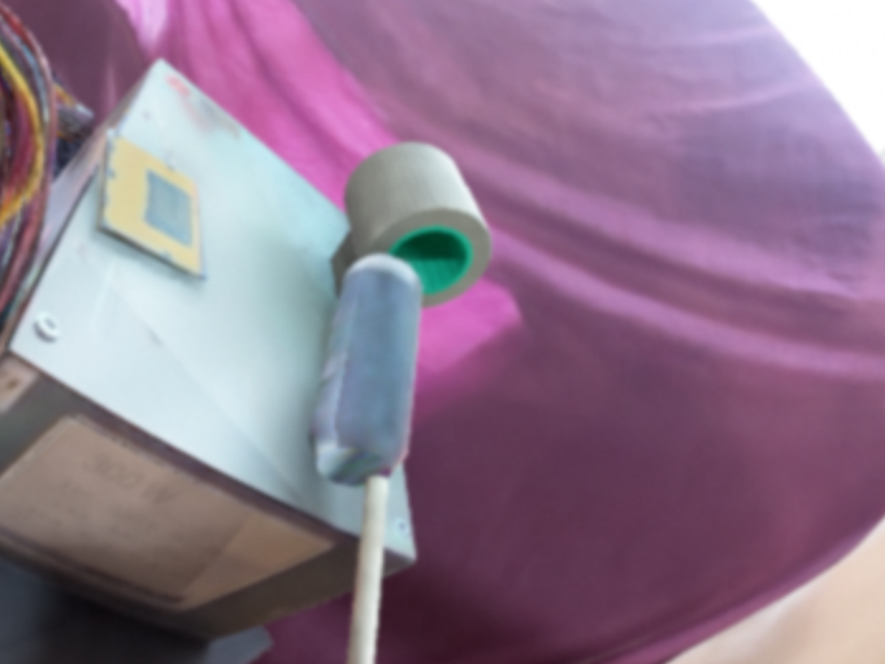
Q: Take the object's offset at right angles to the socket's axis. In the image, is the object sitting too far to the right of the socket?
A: No
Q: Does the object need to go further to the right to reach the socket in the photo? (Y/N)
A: Y
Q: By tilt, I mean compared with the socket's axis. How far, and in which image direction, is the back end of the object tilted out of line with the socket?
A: 14° to the left
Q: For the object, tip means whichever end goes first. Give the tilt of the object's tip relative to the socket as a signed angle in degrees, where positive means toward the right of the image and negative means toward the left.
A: +14°
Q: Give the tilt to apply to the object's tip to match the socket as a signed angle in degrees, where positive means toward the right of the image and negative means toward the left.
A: -14°
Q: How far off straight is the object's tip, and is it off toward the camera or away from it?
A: 7°, away from the camera
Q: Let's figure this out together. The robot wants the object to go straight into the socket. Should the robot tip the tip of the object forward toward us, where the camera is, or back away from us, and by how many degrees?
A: Forward toward us, 7 degrees.
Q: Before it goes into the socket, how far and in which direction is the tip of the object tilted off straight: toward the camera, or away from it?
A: 7° away from the camera
